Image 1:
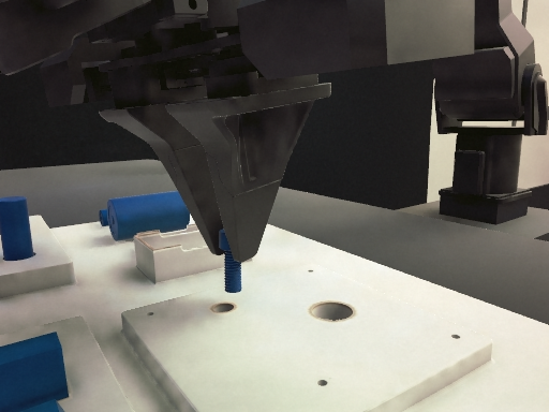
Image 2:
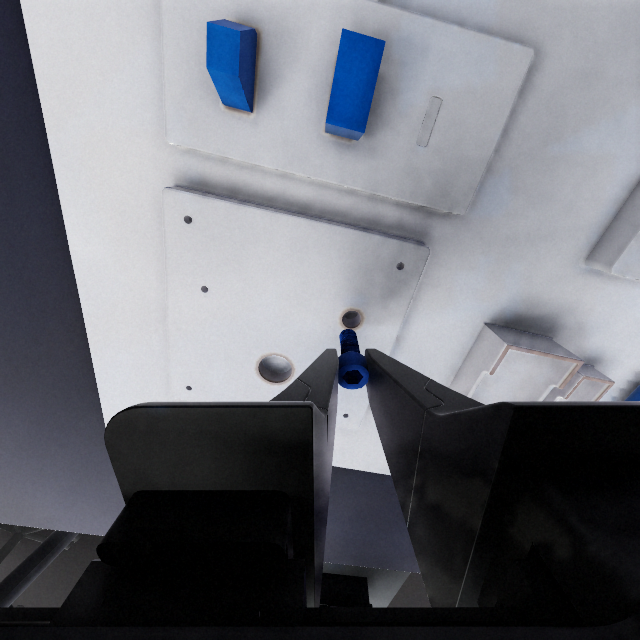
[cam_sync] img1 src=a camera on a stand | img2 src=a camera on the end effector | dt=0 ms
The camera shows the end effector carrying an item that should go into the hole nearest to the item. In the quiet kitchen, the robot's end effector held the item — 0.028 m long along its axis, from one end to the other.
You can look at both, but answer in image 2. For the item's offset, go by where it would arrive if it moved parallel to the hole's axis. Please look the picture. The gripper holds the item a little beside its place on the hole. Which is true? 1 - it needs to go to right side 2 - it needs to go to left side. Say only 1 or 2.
1
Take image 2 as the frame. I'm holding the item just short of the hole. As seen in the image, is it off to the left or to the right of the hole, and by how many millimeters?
To the left, 3 mm
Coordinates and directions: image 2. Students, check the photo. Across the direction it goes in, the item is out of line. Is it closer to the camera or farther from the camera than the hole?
Farther
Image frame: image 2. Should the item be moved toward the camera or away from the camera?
toward the camera
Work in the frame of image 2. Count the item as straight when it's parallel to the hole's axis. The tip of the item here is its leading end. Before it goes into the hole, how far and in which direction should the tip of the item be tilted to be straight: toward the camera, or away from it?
3° away from the camera
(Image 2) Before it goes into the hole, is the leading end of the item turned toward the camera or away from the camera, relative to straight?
toward
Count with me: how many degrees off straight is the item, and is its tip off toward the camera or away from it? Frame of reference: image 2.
3 degrees, toward the camera.
